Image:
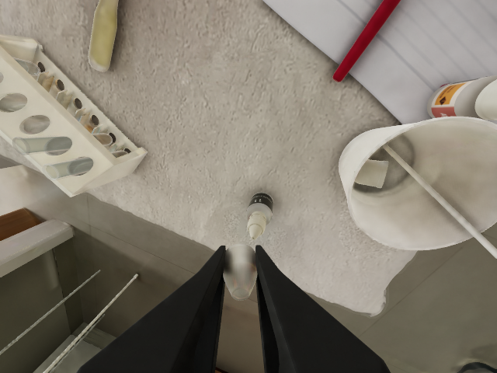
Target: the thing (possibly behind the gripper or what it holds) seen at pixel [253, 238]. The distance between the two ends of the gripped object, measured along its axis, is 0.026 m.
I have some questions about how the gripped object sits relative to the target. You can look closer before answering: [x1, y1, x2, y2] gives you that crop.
[170, 210, 270, 310]
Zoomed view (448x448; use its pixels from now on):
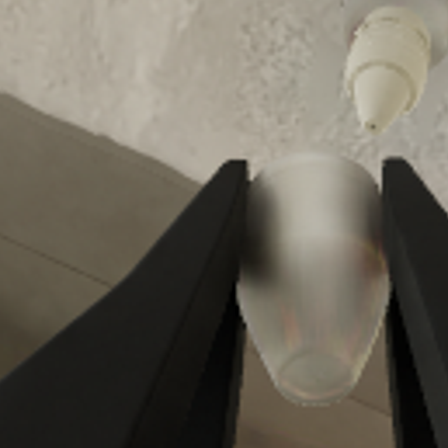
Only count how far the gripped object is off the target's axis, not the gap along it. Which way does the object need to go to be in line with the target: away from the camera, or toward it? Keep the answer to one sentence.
It needs to go toward the camera.
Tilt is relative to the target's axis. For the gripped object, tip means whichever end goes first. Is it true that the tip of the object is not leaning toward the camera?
Yes
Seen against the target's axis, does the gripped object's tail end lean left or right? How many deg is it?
right, 15 degrees
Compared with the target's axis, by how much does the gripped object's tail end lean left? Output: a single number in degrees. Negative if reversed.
-15
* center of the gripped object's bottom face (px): (312, 206)
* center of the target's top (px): (372, 126)
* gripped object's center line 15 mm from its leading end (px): (314, 297)
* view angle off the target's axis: 39 degrees
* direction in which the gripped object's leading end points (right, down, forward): [-0.06, -0.37, 0.93]
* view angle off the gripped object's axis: 43 degrees
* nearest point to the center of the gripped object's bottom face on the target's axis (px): (351, 199)
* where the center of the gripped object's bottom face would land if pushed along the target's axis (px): (337, 134)
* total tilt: 15 degrees
